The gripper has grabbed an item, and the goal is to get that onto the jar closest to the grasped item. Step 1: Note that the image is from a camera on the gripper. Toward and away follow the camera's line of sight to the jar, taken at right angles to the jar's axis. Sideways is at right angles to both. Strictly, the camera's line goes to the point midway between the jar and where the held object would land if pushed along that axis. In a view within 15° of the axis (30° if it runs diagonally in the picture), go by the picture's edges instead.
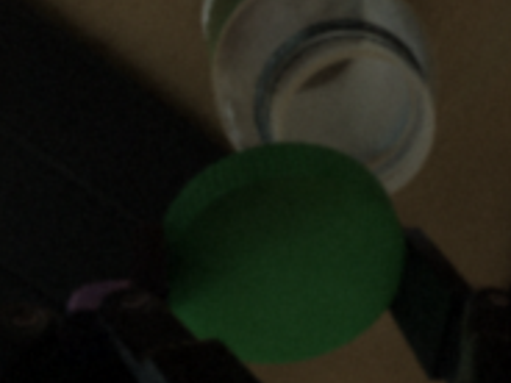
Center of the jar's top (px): [358, 132]
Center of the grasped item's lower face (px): [279, 248]
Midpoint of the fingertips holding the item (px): [278, 250]
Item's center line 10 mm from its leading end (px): [285, 274]
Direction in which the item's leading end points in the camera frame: [0.01, -0.61, 0.79]
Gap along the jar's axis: 38.6 mm
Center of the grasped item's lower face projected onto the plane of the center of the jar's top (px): [263, 180]

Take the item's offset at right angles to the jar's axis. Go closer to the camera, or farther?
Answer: Closer.

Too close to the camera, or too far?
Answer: Too far.

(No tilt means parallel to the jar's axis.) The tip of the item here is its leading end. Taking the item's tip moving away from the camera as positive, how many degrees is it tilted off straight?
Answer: -6°
